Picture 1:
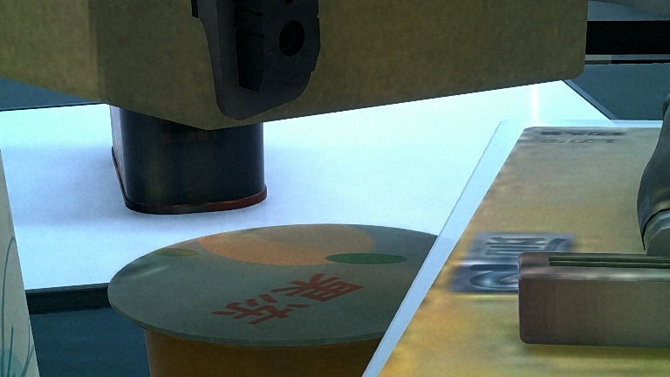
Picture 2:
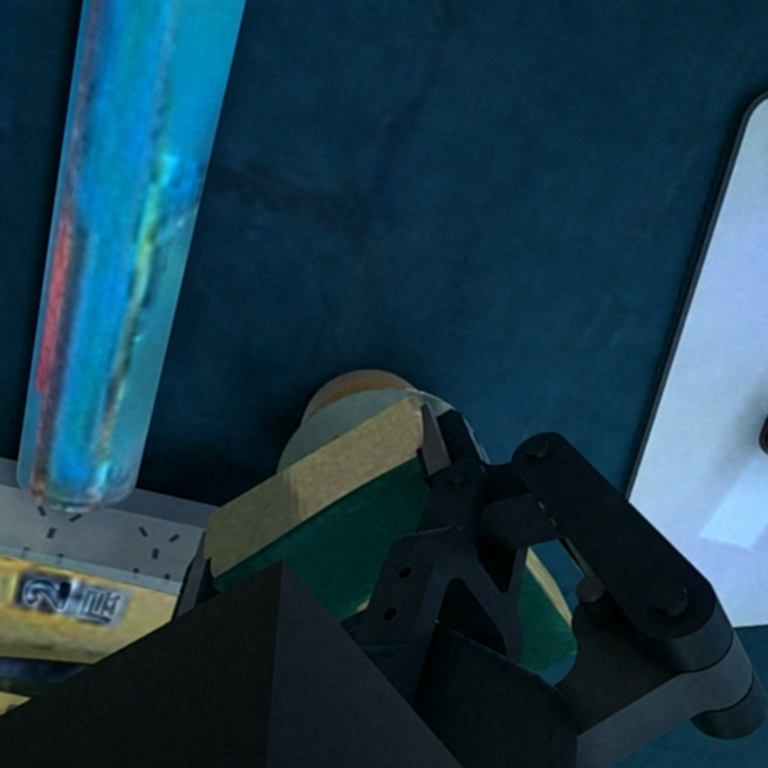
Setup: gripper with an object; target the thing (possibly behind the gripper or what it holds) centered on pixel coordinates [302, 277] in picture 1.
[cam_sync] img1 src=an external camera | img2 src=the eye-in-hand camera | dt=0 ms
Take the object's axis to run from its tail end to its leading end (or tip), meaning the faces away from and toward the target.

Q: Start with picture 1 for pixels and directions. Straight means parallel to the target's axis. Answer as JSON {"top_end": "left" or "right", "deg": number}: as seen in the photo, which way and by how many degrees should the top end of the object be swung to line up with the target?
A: {"top_end": "left", "deg": 6}

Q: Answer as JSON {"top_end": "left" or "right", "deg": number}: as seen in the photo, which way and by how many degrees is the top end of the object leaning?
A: {"top_end": "right", "deg": 6}

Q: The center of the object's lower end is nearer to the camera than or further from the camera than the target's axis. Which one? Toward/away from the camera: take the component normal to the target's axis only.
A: Nearer

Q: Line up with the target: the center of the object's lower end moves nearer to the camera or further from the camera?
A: Further

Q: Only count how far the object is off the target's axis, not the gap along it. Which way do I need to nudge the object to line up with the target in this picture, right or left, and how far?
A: Right, 2.0 mm

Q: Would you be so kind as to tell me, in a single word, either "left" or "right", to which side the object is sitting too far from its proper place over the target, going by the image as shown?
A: left

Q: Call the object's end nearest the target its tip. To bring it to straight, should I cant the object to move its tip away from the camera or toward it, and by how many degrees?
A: Tip away from the camera, 3°

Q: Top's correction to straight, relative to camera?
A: 3° toward the camera.
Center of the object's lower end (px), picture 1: (283, 75)
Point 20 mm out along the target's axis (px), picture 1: (298, 186)
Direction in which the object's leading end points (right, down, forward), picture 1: [-0.06, 0.97, 0.21]
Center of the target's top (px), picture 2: (381, 481)
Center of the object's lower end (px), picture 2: (401, 552)
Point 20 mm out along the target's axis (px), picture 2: (390, 512)
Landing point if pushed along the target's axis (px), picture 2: (379, 476)
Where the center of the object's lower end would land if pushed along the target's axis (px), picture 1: (292, 279)

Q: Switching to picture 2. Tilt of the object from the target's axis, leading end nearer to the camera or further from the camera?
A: Nearer

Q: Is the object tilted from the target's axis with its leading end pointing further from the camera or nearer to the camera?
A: Nearer

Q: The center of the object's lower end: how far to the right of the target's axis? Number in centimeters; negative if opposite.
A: -0.01
